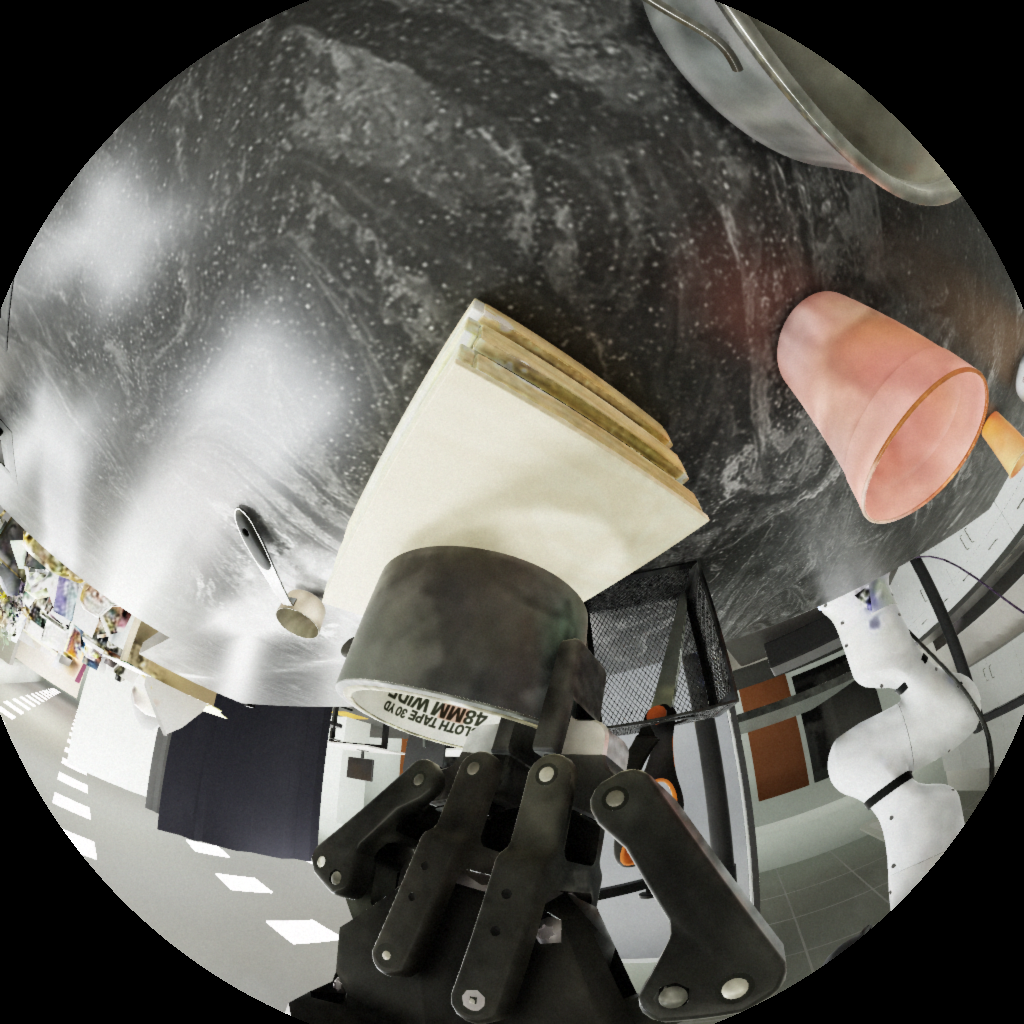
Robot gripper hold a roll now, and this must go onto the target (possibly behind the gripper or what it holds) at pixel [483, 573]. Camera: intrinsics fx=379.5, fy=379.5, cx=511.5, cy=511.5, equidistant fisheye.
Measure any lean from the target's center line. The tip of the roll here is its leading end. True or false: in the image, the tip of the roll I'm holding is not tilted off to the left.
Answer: True
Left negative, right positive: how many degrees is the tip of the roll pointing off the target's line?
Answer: 11°
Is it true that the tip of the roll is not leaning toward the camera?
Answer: Yes
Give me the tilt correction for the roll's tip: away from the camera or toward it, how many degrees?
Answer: Toward the camera, 3°
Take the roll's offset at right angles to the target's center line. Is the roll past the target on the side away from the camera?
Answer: Yes
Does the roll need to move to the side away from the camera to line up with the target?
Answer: No
